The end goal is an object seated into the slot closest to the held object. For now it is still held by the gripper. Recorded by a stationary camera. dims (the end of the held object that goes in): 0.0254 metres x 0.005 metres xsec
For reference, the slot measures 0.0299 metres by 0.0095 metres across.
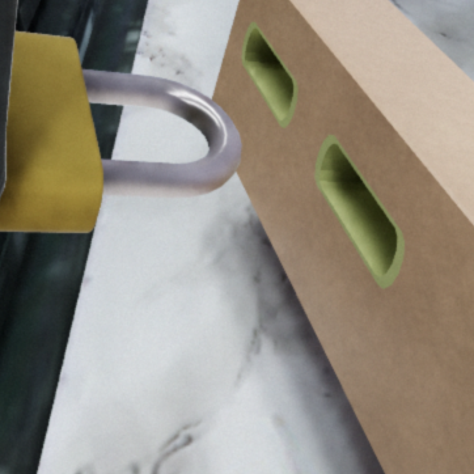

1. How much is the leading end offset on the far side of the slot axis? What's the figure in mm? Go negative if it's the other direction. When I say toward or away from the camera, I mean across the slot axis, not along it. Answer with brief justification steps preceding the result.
Leading end at (238, 139), slot at (355, 206)
Gap along the axis ≈ 24.6 mm
Pushed straight in, it lands at (376, 149)
Its miss has a component of 18.1 px to the near side
Scale that way ≈ 3.05 px/mm
Offset = 18.1 / 3.05 = 5.9 mm
Final answer: -5.9
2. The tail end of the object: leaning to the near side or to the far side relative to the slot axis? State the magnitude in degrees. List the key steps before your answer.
If it were straight, the object would be seen about 68° from end-on
It's seen about 67° from end-on
Its tail end leans 68 - 67 = 1° to the near side, so its leading end points to the far side
Final answer: near side, 1°
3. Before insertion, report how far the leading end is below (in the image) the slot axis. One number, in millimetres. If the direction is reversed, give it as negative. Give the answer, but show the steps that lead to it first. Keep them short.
Leading end at (238, 139), slot at (355, 206)
Gap along the axis ≈ 24.6 mm
Pushed straight in, it lands at (376, 149)
Its miss has a component of 58.0 px toward the top of the picture
Scale that way ≈ 5.95 px/mm
Offset = 58.0 / 5.95 = 9.7 mm
Final answer: -9.7
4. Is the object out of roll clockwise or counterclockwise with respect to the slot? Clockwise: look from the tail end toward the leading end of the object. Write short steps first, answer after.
Across its leading end, its midline runs from (233, 150) to (242, 128)
Matched to the slot, that would run from (234, 151) to (242, 126)
So it's rolled about 8° clockwise
Final answer: clockwise
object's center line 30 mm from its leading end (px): (40, 125)
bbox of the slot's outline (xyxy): [320, 145, 396, 274]
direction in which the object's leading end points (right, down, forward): [0.91, 0.08, 0.42]
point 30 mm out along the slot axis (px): (189, 199)
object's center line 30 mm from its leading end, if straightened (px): (39, 124)
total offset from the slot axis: 11.4 mm
